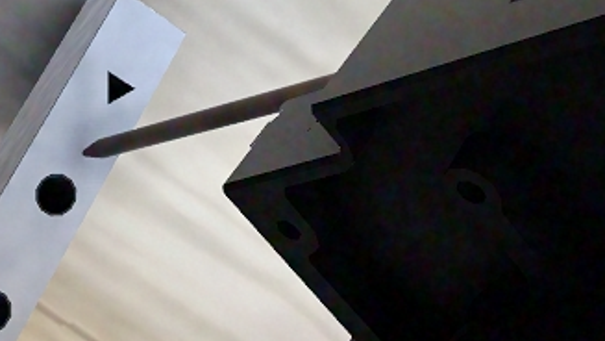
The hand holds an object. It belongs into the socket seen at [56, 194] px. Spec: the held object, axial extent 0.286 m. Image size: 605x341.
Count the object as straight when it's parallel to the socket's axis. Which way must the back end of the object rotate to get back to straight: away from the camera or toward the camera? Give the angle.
Toward the camera, 6°
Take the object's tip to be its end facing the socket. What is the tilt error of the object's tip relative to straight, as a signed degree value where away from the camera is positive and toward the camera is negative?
-6°
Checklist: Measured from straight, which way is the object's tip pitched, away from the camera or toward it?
The tip is pitched 6° toward the camera.
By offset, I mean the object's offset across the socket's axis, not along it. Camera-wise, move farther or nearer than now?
Nearer
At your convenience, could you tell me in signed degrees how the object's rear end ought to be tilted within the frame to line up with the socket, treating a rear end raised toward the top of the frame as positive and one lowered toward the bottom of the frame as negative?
-3°
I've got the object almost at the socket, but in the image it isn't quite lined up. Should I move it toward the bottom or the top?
bottom
